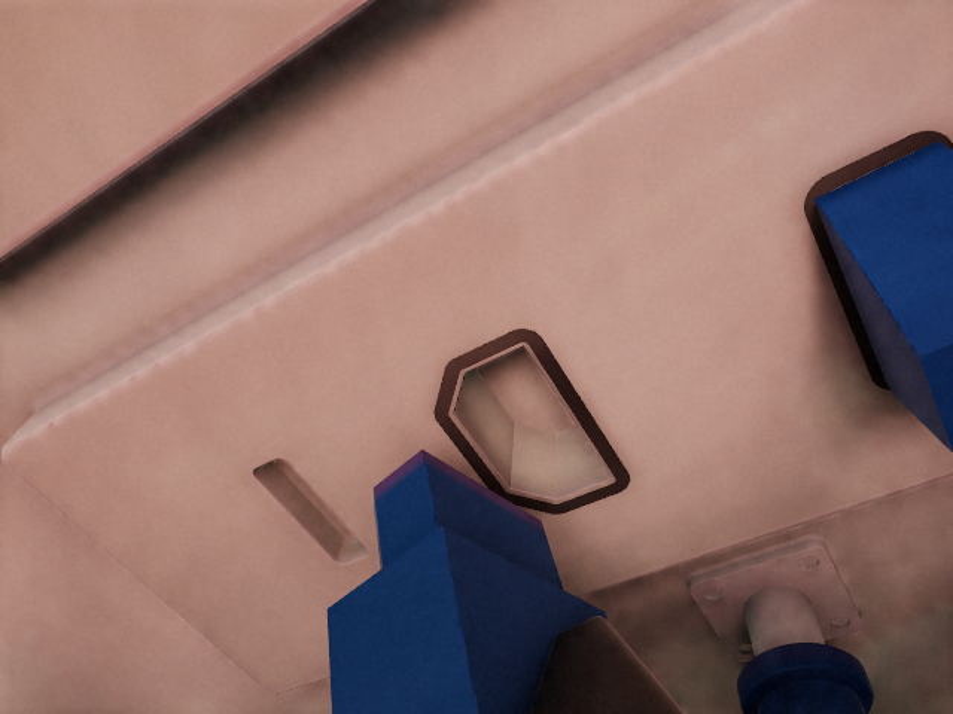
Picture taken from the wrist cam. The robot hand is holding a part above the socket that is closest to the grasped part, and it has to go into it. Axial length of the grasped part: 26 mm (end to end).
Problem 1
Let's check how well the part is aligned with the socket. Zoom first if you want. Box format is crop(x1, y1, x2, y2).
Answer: crop(160, 170, 670, 680)
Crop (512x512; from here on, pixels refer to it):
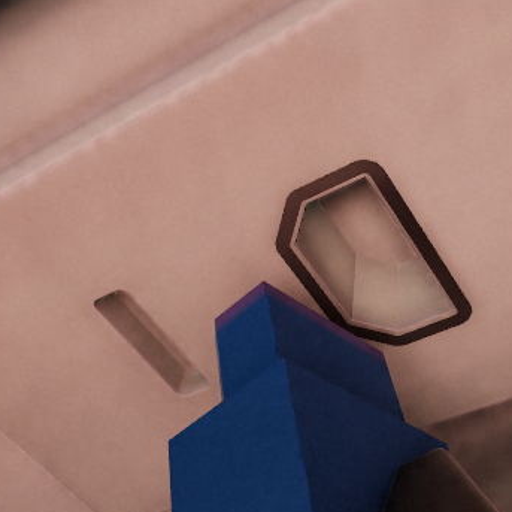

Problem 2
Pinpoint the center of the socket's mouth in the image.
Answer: x=366, y=267

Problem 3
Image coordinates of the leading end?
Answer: x=295, y=343

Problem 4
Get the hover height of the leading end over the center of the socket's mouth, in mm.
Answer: 10 mm

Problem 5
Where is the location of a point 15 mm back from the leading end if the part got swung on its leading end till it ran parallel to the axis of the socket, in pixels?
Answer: x=273, y=486

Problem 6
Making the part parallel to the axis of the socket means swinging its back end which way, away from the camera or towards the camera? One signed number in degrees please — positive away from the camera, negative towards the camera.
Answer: -7

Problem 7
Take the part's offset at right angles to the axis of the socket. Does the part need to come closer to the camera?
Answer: Yes.

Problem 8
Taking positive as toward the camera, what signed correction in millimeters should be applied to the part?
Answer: +2 mm

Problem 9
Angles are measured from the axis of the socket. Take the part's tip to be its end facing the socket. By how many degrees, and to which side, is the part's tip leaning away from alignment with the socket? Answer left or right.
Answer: 16 degrees, left

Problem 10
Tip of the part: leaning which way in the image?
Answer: Left
